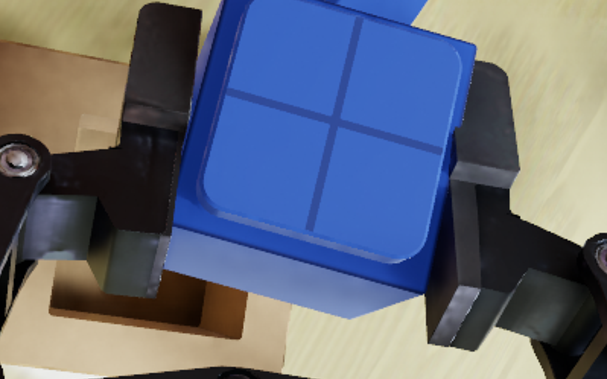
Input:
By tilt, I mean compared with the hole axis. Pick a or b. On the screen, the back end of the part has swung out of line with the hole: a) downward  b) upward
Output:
b
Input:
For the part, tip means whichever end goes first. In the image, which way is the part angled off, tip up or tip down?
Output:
Tip down
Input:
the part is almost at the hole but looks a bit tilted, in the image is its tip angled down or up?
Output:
its tip is angled down.
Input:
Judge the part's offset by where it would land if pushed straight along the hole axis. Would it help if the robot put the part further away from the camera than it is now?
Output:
No
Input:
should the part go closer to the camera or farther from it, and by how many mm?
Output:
closer to the camera, 8 mm
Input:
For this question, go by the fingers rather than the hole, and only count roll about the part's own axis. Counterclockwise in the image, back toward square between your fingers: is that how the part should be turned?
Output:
Yes
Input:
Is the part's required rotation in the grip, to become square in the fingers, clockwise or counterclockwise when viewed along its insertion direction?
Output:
Counterclockwise
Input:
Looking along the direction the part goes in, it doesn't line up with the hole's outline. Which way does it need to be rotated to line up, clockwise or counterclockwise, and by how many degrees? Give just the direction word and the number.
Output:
counterclockwise 8
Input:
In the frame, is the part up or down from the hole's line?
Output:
It's up from the line in the frame.
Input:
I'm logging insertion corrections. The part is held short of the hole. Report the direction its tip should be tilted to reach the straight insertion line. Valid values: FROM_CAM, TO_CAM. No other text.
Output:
TO_CAM
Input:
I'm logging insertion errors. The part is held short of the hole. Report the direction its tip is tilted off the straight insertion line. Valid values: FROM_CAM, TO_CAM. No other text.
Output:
FROM_CAM
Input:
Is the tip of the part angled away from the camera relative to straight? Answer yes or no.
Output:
yes
